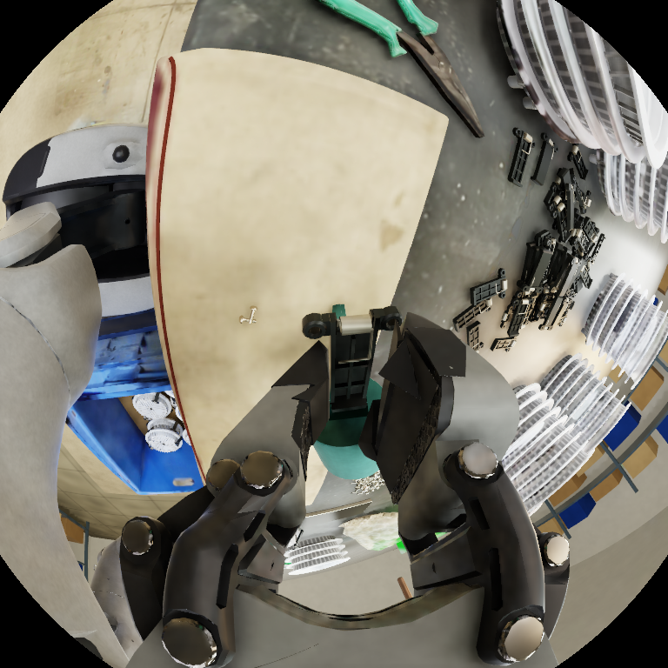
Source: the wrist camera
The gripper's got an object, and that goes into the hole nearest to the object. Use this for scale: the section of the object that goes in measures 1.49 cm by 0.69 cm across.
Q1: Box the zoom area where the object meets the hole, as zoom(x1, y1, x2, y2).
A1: zoom(250, 300, 430, 480)
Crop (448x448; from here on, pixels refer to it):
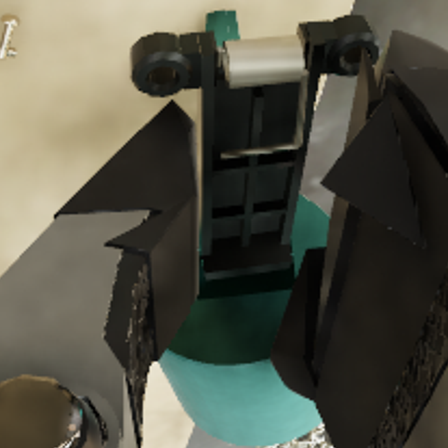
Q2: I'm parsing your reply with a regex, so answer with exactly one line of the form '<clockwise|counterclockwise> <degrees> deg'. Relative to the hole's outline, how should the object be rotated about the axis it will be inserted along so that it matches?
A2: clockwise 7 deg
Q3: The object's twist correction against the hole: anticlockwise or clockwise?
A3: The twist correction is clockwise.
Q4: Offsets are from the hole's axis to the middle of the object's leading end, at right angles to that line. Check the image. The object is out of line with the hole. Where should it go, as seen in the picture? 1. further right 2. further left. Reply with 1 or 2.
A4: 2
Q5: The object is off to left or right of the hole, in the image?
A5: Right
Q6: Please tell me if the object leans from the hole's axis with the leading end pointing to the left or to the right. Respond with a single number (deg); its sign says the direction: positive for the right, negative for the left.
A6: -9
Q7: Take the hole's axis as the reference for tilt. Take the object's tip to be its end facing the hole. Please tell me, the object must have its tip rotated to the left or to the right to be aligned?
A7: To the right.
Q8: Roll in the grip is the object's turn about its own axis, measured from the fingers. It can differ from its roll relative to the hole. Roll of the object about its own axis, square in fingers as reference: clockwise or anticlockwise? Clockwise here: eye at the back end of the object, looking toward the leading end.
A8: anticlockwise
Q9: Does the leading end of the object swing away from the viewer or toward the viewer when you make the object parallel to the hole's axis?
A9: toward
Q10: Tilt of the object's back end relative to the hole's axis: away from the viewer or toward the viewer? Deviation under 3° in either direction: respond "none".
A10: toward
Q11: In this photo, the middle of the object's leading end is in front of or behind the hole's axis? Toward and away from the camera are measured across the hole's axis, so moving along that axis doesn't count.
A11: in front
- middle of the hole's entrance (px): (235, 266)
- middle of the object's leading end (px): (244, 257)
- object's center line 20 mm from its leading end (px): (251, 188)
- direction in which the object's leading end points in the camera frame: [-0.01, 0.70, 0.71]
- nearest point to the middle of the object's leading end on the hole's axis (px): (232, 254)
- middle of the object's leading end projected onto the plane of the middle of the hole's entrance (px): (246, 269)
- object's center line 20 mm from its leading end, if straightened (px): (226, 181)
